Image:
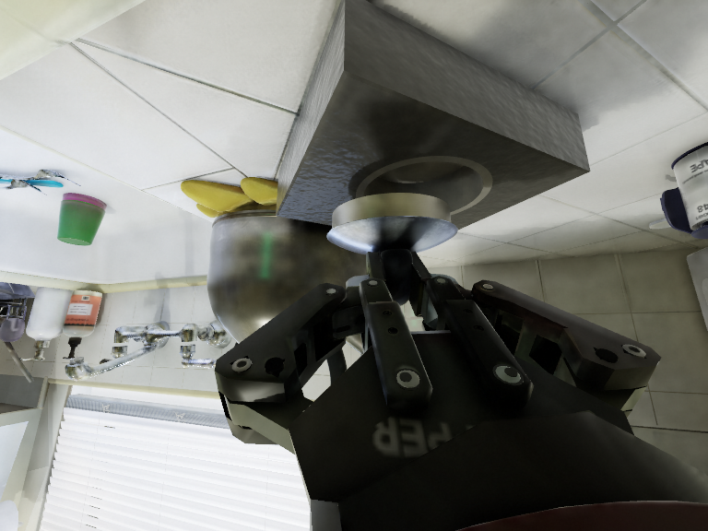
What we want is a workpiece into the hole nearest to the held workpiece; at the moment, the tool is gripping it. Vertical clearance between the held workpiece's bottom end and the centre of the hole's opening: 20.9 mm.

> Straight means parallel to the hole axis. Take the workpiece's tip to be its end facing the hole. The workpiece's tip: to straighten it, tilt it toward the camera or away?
Away, by 5.0°.

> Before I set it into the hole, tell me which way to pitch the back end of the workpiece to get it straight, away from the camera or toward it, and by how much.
Toward the camera by 5.0°

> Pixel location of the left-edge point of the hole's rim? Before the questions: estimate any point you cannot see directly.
(363, 200)

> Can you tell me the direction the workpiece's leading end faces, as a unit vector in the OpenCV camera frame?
[-0.01, -0.99, 0.16]

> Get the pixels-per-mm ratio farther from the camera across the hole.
0.7

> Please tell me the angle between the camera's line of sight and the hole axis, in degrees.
63.0°

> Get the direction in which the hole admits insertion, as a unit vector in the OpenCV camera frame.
[0.01, -0.97, 0.24]

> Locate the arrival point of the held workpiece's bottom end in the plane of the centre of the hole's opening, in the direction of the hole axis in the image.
(388, 184)

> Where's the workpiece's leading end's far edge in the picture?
(393, 231)

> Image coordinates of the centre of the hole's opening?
(420, 195)

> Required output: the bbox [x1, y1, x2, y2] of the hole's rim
[363, 161, 483, 218]

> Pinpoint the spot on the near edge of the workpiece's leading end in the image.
(384, 193)

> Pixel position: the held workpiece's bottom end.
(389, 216)

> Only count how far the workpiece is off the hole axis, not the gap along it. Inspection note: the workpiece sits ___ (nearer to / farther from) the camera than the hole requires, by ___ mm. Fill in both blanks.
Nearer to, 18.5 mm
